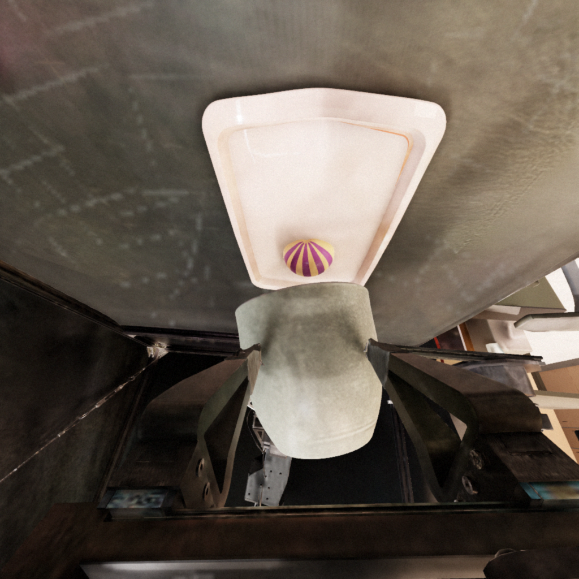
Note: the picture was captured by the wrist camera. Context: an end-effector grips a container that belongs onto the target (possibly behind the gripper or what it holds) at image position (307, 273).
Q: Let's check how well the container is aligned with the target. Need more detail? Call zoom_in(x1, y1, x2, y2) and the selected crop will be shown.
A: zoom_in(200, 230, 420, 450)
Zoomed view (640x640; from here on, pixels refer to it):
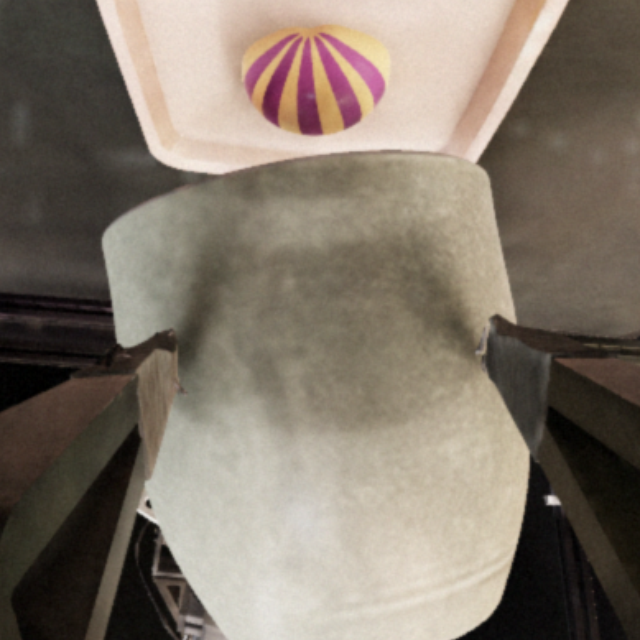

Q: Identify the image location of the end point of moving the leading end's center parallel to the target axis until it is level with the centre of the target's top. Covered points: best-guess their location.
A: (302, 121)

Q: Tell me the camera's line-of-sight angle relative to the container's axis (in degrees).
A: 75.8

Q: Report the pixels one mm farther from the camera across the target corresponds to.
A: 1.6

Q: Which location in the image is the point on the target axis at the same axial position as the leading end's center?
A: (307, 221)

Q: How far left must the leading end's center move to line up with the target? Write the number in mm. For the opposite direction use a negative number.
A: -3.9

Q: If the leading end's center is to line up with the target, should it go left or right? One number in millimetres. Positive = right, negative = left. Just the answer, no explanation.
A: 3.9

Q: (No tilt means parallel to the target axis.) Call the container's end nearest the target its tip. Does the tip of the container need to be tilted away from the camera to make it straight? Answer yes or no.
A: yes

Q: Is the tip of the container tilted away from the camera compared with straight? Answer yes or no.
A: no

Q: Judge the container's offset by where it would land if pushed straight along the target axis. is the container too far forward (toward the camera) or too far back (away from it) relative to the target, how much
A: too far forward, 2.3 mm

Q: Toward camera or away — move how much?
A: 2.3 mm away from the camera.

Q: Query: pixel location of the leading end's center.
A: (296, 217)

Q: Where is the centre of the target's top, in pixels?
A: (313, 126)

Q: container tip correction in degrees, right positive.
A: 12.6

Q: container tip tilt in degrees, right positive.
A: -12.6

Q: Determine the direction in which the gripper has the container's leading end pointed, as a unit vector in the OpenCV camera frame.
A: [-0.14, -0.94, 0.32]

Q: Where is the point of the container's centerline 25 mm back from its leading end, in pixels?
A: (308, 293)

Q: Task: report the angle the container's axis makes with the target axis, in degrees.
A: 17.1
